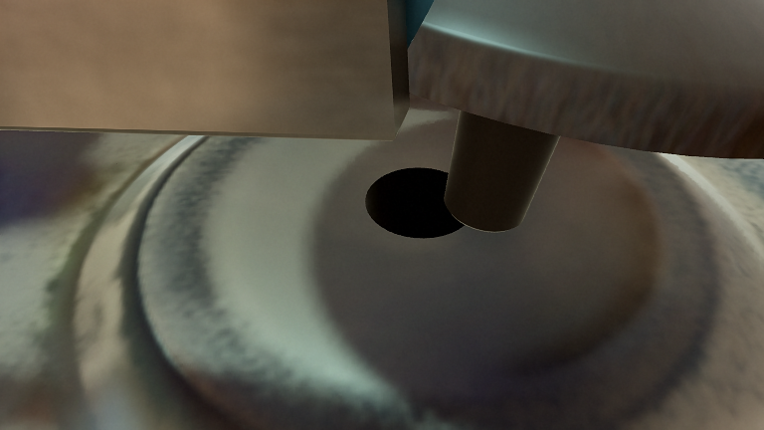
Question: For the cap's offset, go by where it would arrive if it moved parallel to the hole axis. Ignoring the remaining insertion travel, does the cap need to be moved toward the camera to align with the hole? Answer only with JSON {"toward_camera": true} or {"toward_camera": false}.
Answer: {"toward_camera": false}
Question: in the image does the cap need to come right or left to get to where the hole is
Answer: left
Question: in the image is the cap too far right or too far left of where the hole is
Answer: too far right
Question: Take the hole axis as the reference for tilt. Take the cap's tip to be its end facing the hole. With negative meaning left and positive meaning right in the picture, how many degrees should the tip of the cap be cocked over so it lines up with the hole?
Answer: 7.7°
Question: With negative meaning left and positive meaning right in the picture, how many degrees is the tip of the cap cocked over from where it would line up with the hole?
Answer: -7.7°
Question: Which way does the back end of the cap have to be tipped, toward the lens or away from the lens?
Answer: Toward the lens
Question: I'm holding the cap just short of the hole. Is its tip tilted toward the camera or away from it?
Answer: Toward the camera.
